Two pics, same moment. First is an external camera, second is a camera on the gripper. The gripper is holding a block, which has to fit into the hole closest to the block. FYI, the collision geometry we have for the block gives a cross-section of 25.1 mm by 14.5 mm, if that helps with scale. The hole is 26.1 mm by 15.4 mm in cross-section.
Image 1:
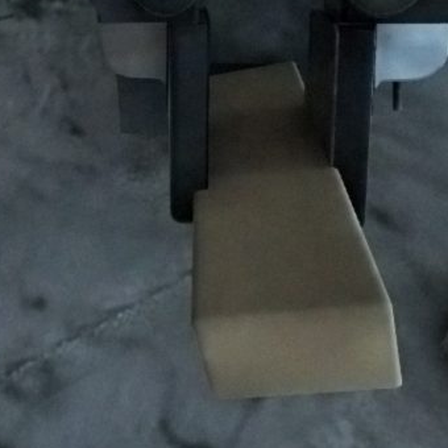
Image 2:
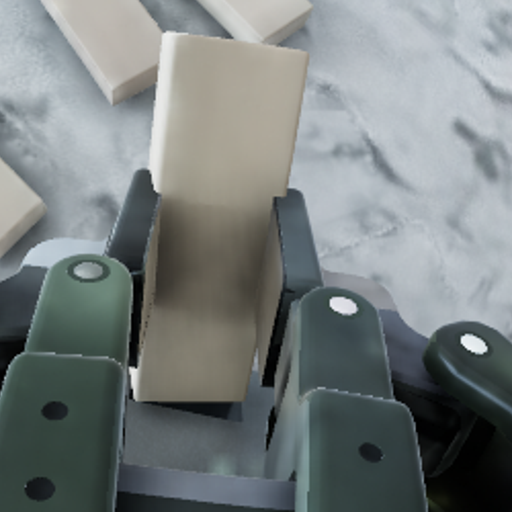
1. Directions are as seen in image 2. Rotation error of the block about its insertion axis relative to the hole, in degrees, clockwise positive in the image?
-10.6
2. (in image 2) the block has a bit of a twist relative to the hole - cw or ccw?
ccw
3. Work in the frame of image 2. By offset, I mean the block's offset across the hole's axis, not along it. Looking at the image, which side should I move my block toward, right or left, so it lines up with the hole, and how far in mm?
Right, 0.7 mm
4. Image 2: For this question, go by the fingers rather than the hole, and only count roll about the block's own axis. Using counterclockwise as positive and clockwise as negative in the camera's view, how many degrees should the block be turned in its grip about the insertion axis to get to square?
-11.9°
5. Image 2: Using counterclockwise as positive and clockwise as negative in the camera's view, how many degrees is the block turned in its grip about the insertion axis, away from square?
+11.9°
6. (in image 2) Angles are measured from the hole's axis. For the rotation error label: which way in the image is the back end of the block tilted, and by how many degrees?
Left, 6.4°
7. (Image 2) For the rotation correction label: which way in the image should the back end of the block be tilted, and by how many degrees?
Right, 6.4°
